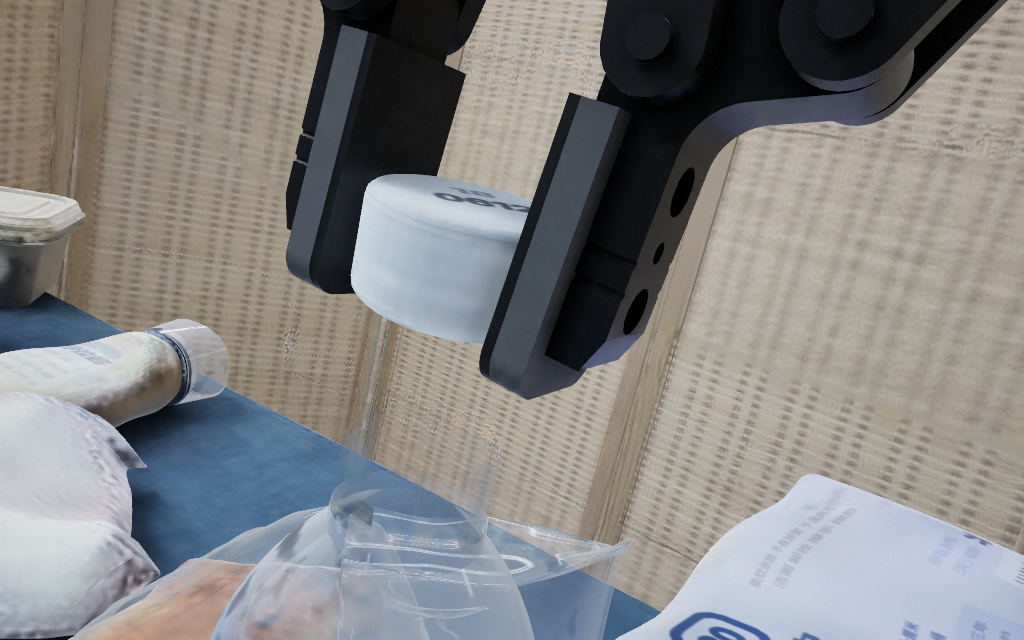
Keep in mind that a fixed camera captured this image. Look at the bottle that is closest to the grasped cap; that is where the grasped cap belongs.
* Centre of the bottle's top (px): (424, 440)
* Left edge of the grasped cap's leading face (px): (351, 280)
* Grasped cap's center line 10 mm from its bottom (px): (464, 240)
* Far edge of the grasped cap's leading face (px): (457, 272)
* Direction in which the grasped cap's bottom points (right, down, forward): [-0.24, 0.91, 0.35]
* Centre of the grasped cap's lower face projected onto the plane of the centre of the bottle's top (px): (422, 440)
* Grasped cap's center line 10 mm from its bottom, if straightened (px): (463, 238)

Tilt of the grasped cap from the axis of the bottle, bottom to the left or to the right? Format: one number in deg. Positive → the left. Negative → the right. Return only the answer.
1

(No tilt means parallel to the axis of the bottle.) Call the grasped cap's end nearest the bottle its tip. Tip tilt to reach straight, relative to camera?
7° toward the camera.

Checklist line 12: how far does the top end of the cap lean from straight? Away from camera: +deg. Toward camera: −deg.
-7°
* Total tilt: 7°
